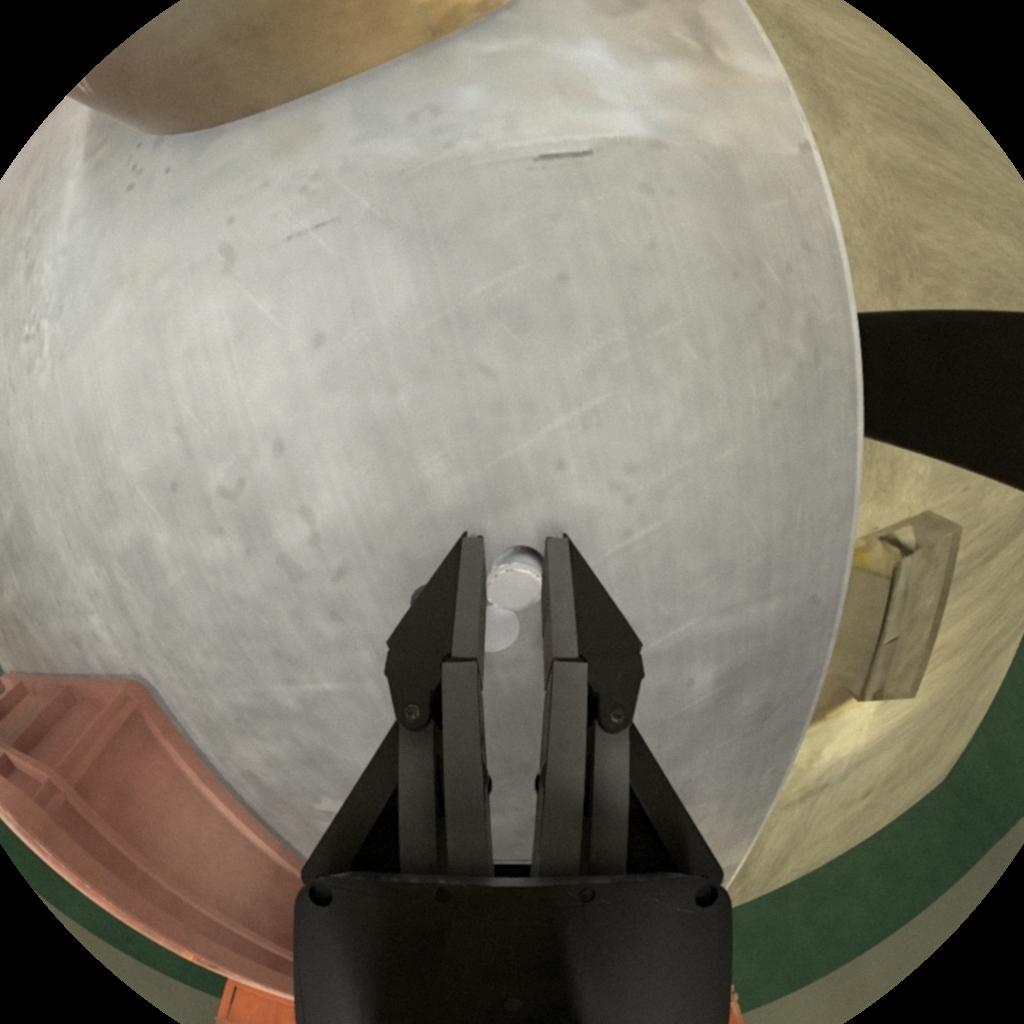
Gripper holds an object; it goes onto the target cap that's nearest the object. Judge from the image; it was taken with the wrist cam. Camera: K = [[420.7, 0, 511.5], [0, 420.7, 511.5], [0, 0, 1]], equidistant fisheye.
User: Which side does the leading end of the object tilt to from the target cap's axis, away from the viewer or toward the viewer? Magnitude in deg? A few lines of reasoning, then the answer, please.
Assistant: If it were straight, the object would be seen about 29° from end-on
It's seen about 41° from end-on
Its rear end leans 41 - 29 = 12° away from the viewer, so its leading end points toward the viewer
Answer: 12° toward
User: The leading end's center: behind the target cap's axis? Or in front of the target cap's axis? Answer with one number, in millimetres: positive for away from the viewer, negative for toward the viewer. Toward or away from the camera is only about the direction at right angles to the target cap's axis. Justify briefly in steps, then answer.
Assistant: Leading end at [514, 585], target cap at [520, 574]
Gap along the axis ≈ 4.2 mm
Pushed straight on, it lands at [513, 579]
Its miss has a component of 4.5 px away from the viewer
Scale that way ≈ 2.62 px/mm
Offset = 4.5 / 2.62 = 1.7 mm
Answer: 1.7
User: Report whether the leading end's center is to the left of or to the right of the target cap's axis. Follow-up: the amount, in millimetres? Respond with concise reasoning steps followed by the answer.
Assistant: Leading end at [514, 585], target cap at [520, 574]
Gap along the axis ≈ 4.2 mm
Pushed straight on, it lands at [513, 579]
Its miss has a component of 7.0 px to the left
Scale that way ≈ 2.98 px/mm
Offset = 7.0 / 2.98 = 2.3 mm
Answer: 2.3 mm left
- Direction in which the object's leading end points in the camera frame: [-0.04, -0.51, 0.86]
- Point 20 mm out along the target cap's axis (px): [523, 605]
